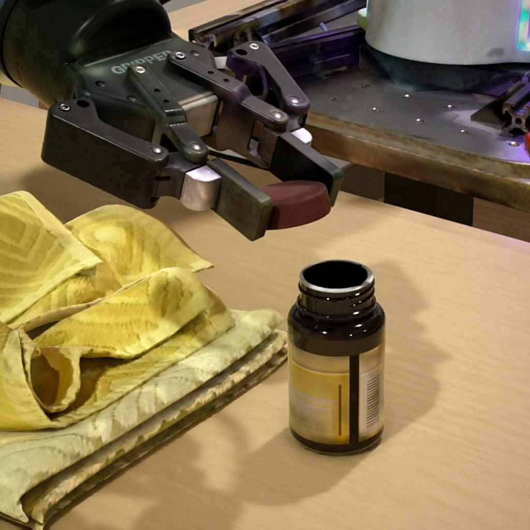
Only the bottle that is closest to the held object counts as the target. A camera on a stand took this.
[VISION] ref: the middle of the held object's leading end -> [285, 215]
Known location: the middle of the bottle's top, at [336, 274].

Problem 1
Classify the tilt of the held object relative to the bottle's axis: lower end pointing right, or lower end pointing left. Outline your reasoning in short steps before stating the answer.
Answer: Lower end at [285, 215]
10 mm back along its center line: [282, 194]
If it were straight, that would be at [285, 195]
The difference has a component of 3.1 px left
At about 2.22 px/mm, that's 3.1 / 2.22 = 1.4 mm
Its back end leans asin(1.4 / 10) = 8° that way, so its lower end points right
Final answer: Right

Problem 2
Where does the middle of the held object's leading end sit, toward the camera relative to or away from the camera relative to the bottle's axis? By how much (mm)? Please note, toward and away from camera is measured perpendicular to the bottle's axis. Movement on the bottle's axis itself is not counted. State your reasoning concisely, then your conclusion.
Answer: Lower end at [285, 215], bottle at [336, 274]
Gap along the axis ≈ 34.9 mm
Pushed straight on, it lands at [287, 284]
Its miss has a component of 9.4 px toward the camera
Scale that way ≈ 0.94 px/mm
Offset = 9.4 / 0.94 = 10.0 mm
Final answer: Toward, 10.0 mm

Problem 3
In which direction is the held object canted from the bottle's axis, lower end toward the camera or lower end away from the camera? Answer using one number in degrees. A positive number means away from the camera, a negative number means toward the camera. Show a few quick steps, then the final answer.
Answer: Lower end at [285, 215]
10 mm back along its center line: [282, 194]
If it were straight, that would be at [285, 195]
The difference has a component of 1.1 px away from the camera
At about 0.85 px/mm, that's 1.1 / 0.85 = 1.3 mm
Its back end leans asin(1.3 / 10) = 7° that way, so its lower end points toward the camera
Final answer: -7
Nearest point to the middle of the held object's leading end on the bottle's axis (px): [336, 206]
